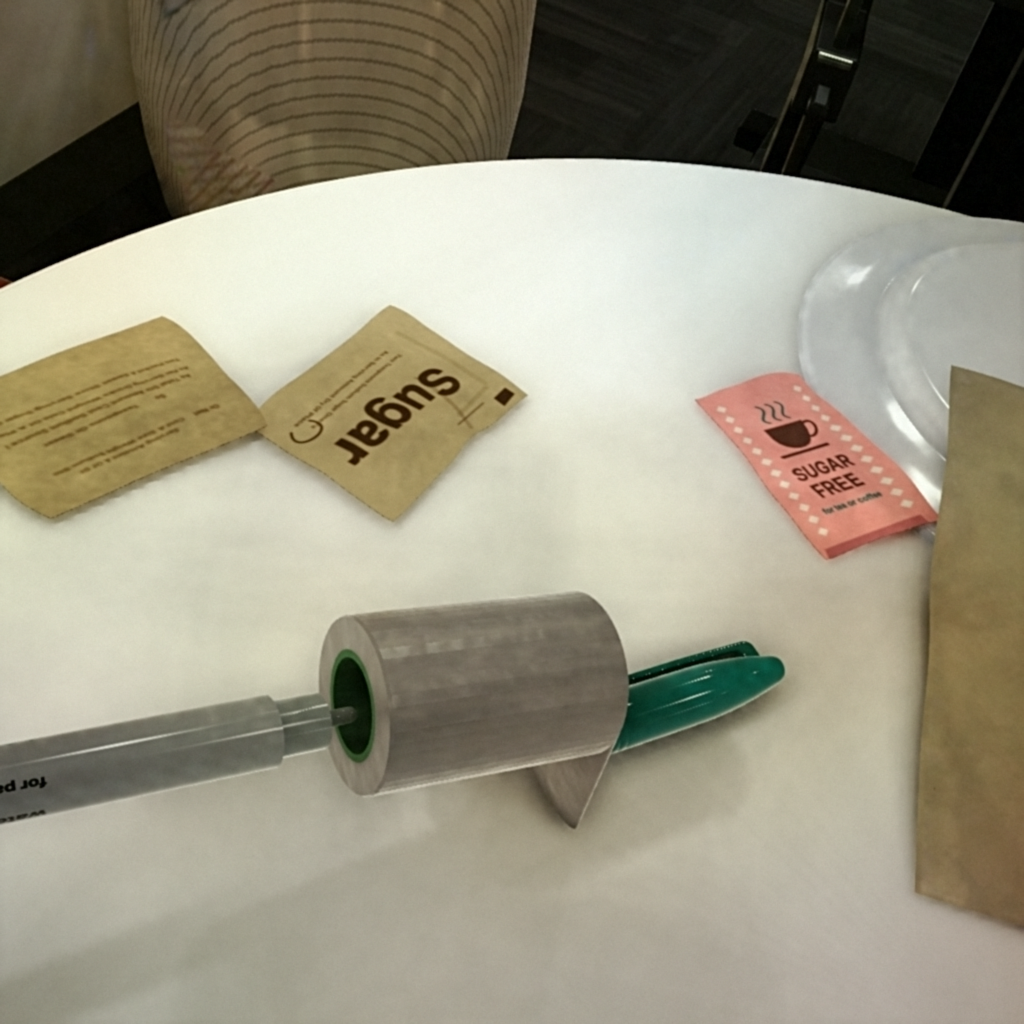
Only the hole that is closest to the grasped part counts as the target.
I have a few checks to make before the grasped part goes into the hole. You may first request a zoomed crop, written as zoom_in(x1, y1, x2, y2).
zoom_in(60, 590, 480, 1010)
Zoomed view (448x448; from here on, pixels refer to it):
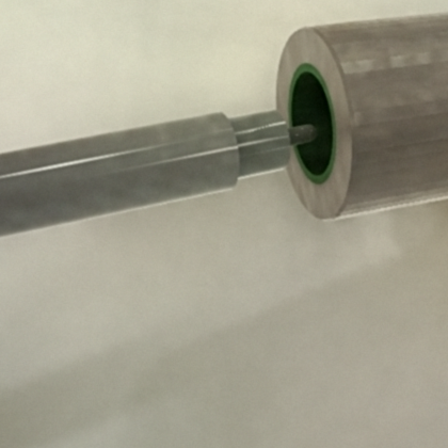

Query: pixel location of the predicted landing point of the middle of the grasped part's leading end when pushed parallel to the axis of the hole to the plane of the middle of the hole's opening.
(321, 130)

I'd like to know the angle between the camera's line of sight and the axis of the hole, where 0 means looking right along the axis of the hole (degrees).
67.8

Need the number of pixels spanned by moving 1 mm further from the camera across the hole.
2.4

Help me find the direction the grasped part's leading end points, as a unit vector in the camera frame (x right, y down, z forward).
[0.84, -0.09, 0.54]

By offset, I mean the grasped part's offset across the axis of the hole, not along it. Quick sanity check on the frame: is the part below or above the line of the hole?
Below

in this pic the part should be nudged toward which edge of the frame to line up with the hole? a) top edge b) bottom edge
a

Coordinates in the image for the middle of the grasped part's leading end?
(316, 131)

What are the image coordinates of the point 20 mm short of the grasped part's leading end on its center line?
(194, 155)

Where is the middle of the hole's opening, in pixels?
(311, 123)

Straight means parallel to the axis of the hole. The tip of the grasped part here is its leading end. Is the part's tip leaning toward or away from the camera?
It's leaning away from the camera.

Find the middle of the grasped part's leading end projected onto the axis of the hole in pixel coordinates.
(306, 124)

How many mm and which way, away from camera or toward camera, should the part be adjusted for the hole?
3.9 mm away from the camera.

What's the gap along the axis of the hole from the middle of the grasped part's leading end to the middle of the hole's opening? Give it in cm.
0.09 cm

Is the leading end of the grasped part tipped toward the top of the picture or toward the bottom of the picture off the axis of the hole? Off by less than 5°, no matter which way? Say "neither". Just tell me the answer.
neither

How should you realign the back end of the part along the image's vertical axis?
Tilt it up

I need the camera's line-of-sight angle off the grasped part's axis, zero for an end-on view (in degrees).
66.0
